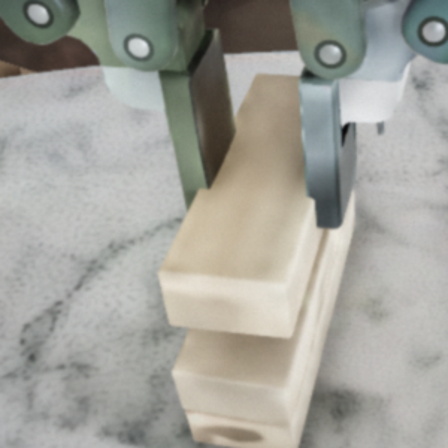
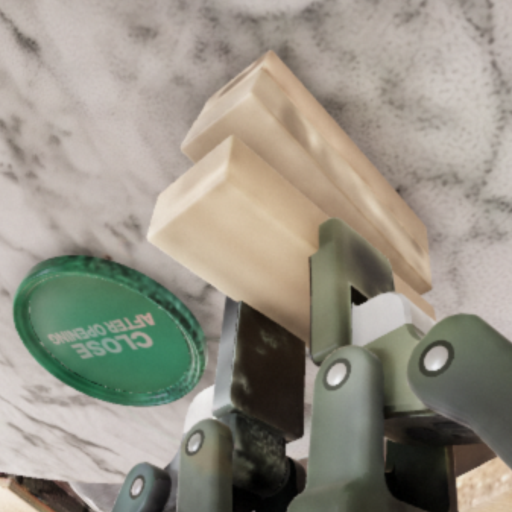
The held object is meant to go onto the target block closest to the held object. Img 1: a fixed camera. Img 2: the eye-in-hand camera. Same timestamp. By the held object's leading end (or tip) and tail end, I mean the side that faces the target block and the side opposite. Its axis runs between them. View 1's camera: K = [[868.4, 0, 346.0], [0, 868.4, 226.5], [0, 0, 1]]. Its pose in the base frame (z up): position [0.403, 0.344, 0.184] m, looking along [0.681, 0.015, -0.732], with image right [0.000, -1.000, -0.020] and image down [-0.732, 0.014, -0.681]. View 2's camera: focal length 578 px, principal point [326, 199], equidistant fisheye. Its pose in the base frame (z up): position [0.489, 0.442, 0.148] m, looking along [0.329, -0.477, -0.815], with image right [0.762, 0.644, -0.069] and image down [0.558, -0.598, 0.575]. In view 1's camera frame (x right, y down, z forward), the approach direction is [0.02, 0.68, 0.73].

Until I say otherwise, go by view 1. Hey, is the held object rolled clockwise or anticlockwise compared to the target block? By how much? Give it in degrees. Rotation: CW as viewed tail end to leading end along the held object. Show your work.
Across its leading end, its midline runs from [221, 209] to [327, 218]
Matched to the target block, that would run from [221, 208] to [327, 219]
So it's rolled about 1° anticlockwise
=> Anticlockwise, 1°
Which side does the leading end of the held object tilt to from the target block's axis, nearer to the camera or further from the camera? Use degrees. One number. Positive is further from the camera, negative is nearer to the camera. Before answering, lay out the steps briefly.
If it were straight, the held object would be seen about 44° from end-on
It's seen about 52° from end-on
Its tail end leans 52 - 44 = 8° further from the camera, so its leading end points nearer to the camera
=> -8
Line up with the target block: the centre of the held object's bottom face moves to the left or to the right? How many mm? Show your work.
Leading end at [274, 214], target block at [271, 248]
Gap along the axis ≈ 11.0 mm
Pushed straight on, it lands at [277, 246]
Its miss has a component of 6.2 px to the right
Scale that way ≈ 4.22 px/mm
Offset = 6.2 / 4.22 = 1.5 mm
=> Left, 1.5 mm
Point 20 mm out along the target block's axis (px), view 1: [264, 188]
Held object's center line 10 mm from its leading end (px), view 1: [270, 178]
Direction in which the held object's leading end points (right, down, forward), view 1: [0.03, 0.77, 0.64]
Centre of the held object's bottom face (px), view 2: [309, 257]
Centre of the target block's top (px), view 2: [314, 225]
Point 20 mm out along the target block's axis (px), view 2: [306, 277]
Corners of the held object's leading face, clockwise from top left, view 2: [157, 195], [233, 131], [434, 306], [363, 344]
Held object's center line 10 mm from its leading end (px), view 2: [309, 288]
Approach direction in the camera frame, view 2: [0.07, -0.57, 0.82]
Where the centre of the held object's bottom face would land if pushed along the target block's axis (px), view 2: [313, 229]
